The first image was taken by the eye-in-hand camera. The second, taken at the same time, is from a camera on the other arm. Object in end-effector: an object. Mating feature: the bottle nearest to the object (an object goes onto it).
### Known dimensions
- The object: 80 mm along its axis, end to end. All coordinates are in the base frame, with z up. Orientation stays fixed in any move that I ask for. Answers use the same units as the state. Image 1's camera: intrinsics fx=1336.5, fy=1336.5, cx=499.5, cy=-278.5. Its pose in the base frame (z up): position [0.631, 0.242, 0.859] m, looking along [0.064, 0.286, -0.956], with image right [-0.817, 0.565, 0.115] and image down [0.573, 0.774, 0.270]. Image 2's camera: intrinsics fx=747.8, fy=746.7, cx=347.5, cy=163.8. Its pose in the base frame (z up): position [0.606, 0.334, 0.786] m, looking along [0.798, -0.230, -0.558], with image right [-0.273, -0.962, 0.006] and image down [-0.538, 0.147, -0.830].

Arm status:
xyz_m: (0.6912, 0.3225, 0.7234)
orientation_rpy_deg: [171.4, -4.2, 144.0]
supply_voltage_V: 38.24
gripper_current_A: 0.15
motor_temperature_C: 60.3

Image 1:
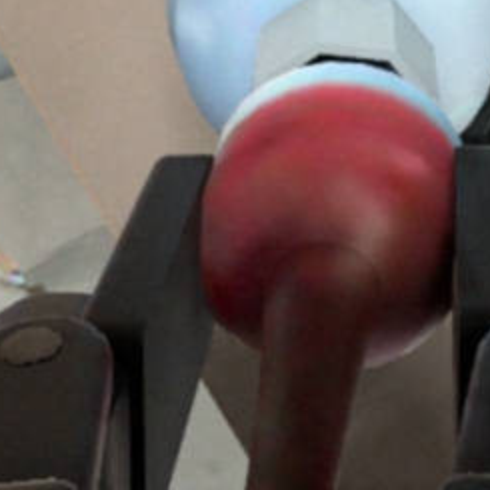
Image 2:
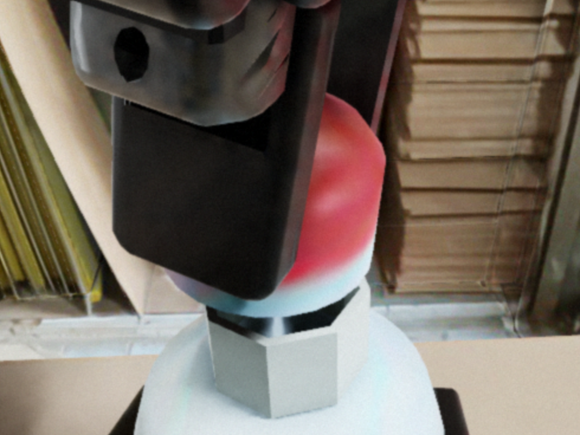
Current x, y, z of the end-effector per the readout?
(0.6912, 0.3225, 0.7234)
